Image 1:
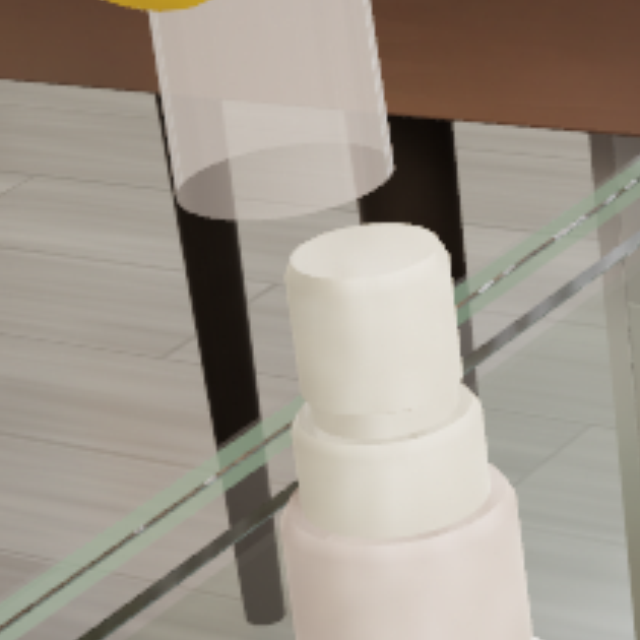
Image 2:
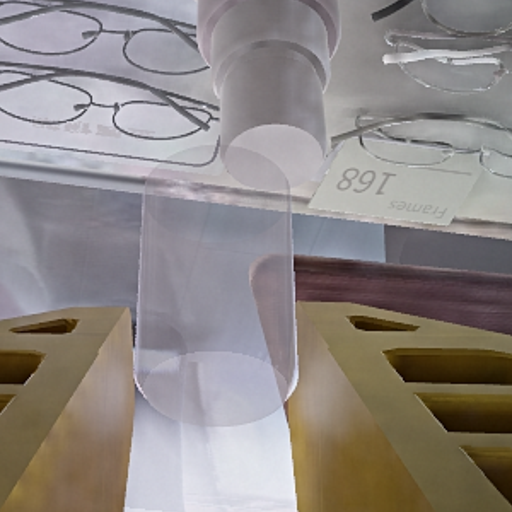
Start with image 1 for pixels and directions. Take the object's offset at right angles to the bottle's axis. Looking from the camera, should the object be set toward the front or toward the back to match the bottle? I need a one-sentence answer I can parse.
It should be set toward the back.
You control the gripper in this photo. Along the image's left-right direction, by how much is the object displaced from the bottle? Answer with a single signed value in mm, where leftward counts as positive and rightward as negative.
+5.3 mm
